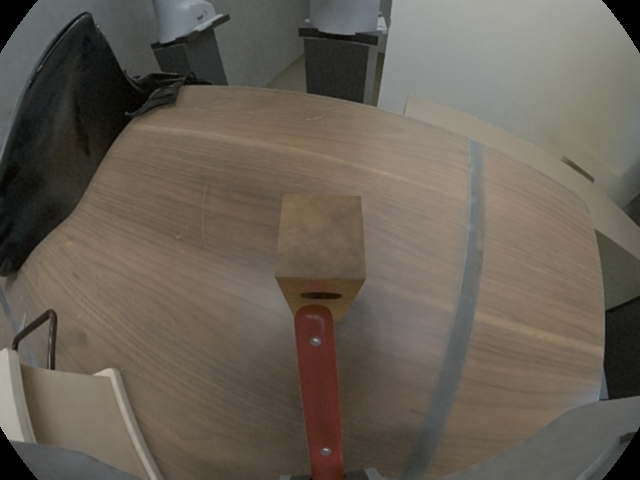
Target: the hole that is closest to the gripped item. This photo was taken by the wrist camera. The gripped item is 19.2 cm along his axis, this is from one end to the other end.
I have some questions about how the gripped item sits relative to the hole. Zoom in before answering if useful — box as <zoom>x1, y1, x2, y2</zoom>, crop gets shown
<zoom>230, 280, 430, 480</zoom>
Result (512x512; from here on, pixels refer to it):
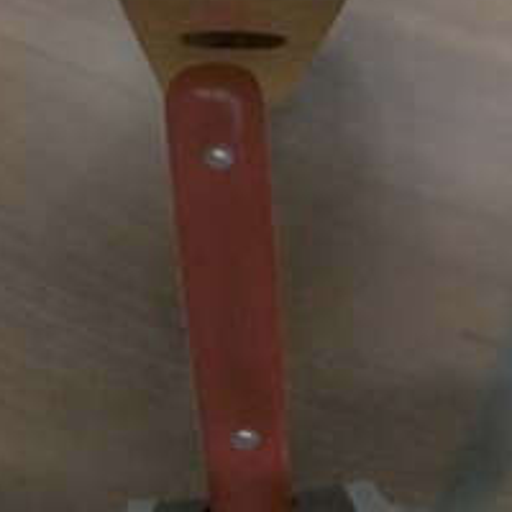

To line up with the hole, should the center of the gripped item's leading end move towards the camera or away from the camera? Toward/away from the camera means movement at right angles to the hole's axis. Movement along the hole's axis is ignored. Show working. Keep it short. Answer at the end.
Leading end at (211, 63), hole at (233, 40)
Gap along the axis ≈ 2.7 mm
Pushed straight in, it lands at (211, 48)
Its miss has a component of 8.2 px away from the camera
Scale that way ≈ 1.4 px/mm
Offset = 8.2 / 1.4 = 5.9 mm
=> towards

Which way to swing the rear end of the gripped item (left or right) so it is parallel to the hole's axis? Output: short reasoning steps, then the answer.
Leading end at (211, 63)
50 mm back along its center line: (234, 348)
If it were straight, that would be at (202, 350)
The difference has a component of 31.8 px right
At about 6.15 px/mm, that's 31.8 / 6.15 = 5.2 mm
Its rear end leans asin(5.2 / 50) = 6° that way, so its leading end points left
=> left

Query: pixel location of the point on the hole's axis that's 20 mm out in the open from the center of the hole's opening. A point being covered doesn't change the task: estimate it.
(230, 160)

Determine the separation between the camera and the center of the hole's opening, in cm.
10.9 cm
